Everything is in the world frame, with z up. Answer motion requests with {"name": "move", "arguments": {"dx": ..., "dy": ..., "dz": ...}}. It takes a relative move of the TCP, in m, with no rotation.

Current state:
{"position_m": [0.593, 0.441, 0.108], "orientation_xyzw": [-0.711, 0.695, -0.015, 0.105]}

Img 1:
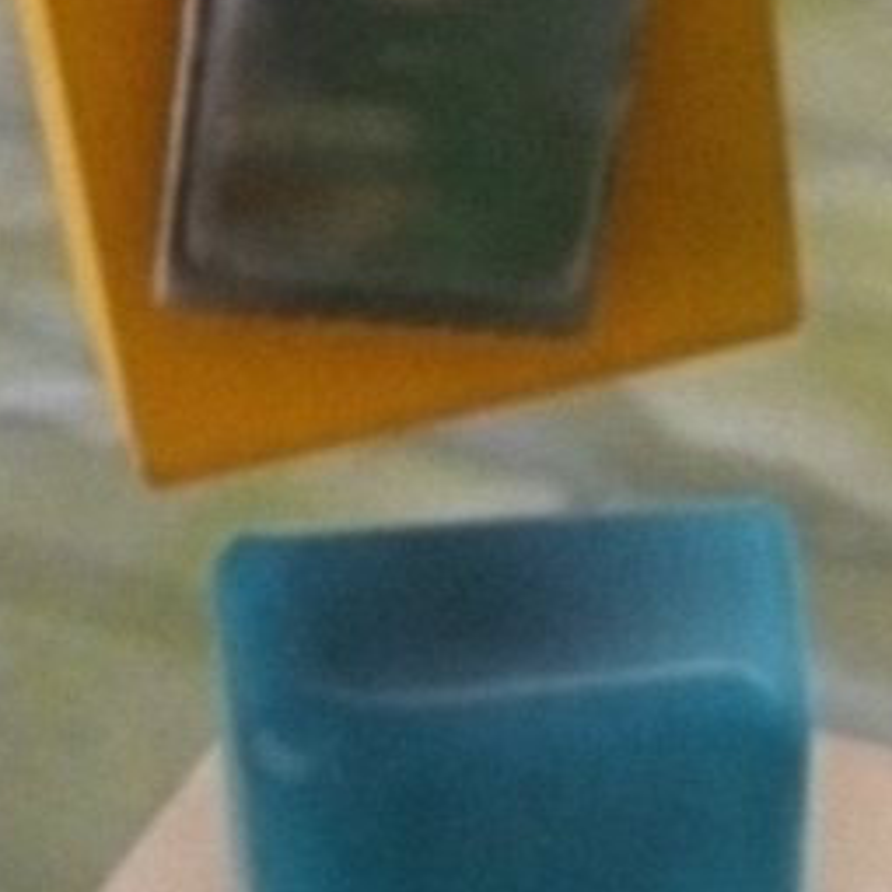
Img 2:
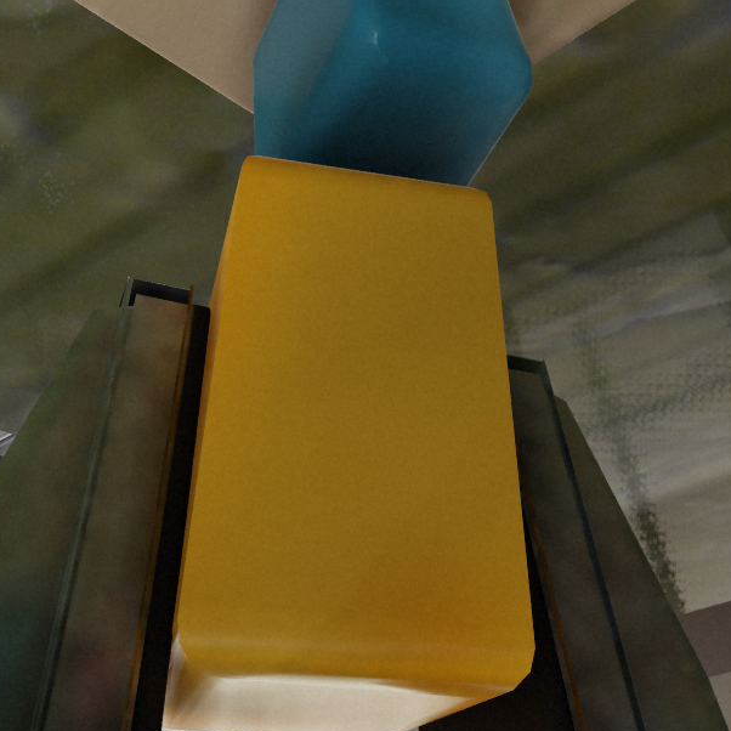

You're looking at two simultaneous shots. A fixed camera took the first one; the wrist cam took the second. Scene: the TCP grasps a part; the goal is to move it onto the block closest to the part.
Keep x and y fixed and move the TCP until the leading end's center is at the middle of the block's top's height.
{"name": "move", "arguments": {"dx": 0.000, "dy": 0.000, "dz": -0.011}}
